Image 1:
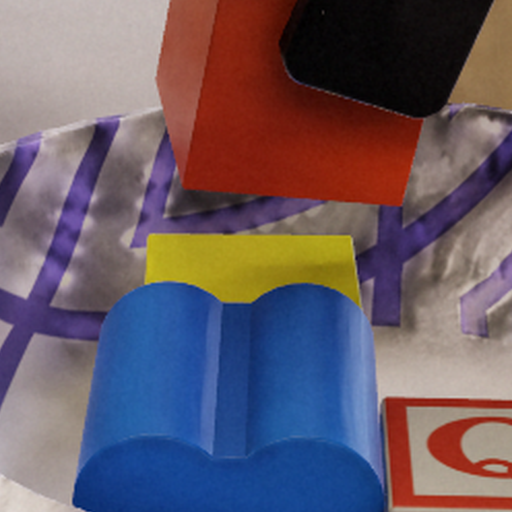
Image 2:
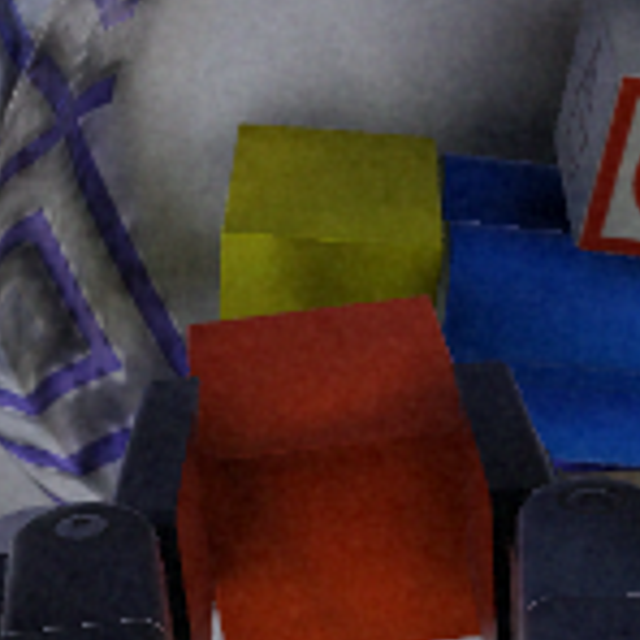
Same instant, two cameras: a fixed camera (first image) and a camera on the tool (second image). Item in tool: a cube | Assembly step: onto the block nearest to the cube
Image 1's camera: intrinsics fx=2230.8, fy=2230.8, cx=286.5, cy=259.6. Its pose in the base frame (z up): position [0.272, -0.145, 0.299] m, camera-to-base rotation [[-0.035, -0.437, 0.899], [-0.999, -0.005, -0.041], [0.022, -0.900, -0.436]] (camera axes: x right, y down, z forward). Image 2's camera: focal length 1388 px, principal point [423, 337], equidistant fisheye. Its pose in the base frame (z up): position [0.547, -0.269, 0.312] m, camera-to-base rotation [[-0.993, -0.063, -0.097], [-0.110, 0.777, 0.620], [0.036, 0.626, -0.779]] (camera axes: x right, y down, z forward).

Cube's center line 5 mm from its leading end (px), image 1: [282, 109]
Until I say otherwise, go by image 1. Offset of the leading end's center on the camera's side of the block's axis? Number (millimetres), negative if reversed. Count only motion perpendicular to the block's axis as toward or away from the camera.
-0.6
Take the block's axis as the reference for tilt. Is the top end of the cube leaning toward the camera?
Yes
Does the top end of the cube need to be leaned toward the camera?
No
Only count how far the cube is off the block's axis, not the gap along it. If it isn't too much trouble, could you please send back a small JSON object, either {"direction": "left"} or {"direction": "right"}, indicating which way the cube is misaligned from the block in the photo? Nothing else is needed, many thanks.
{"direction": "right"}
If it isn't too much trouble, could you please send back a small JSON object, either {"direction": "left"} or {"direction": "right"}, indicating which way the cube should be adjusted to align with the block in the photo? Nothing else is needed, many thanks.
{"direction": "left"}
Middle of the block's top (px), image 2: [325, 328]
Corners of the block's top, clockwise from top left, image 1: [146, 231], [353, 232], [367, 328], [141, 327]
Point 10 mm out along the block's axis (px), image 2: [324, 376]
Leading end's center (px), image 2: [319, 410]
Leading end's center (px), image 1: [274, 142]
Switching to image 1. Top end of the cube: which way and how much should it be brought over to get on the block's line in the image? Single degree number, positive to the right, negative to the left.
-10°
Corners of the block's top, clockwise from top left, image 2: [220, 232], [445, 247], [421, 415], [216, 402]
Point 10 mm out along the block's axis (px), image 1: [253, 210]
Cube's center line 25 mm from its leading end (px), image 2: [341, 535]
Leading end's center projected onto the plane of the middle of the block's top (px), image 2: [322, 312]
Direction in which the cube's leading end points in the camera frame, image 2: [-0.16, -0.49, 0.86]
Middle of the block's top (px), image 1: [252, 277]
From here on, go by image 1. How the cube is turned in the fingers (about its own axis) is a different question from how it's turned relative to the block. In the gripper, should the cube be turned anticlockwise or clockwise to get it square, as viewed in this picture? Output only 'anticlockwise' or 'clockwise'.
clockwise
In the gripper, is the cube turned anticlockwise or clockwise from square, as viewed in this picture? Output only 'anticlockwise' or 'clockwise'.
anticlockwise
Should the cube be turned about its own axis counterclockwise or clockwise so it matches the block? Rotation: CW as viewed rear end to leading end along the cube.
Clockwise
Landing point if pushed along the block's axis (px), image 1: [271, 276]
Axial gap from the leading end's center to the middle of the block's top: 19.7 mm
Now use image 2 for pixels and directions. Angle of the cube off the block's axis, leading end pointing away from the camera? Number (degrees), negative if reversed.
9
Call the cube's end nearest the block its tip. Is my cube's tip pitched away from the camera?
Yes.
